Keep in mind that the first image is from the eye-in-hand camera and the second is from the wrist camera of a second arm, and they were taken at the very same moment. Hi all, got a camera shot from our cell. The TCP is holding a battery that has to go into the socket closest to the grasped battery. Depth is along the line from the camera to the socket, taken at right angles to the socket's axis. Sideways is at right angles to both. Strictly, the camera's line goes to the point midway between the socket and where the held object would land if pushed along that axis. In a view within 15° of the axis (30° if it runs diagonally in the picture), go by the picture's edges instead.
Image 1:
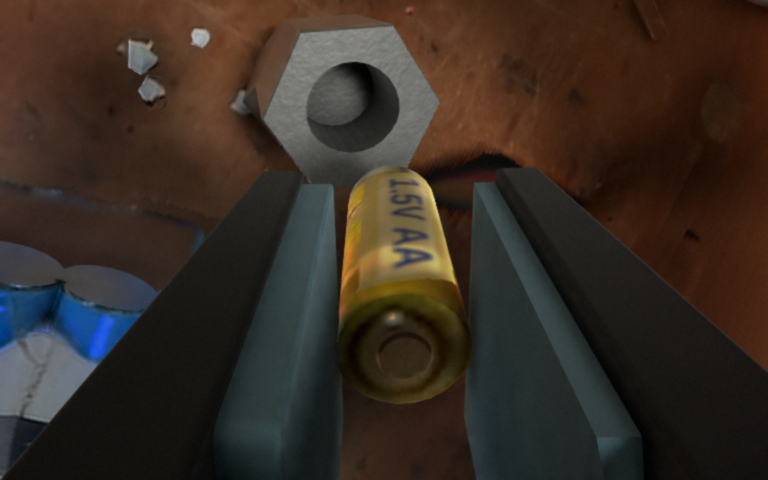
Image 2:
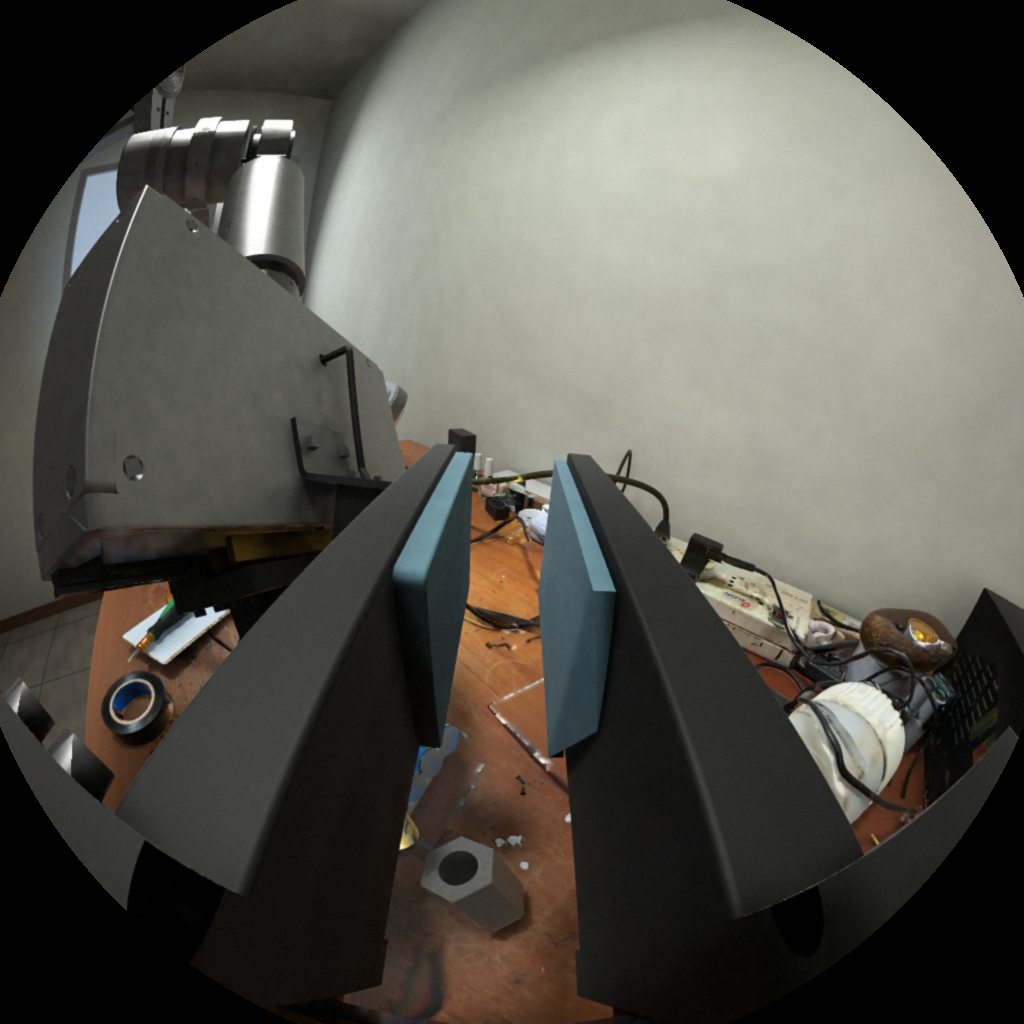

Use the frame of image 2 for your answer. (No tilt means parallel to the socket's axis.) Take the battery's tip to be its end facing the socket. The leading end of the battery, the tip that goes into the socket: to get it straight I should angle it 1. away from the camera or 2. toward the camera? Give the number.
1
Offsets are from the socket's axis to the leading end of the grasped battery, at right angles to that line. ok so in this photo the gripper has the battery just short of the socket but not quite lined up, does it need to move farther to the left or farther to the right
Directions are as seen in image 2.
farther to the right
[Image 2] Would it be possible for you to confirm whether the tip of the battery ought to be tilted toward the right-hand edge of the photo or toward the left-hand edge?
It ought to be tilted toward the right-hand edge.
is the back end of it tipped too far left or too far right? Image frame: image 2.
right
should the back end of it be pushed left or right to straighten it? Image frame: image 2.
left
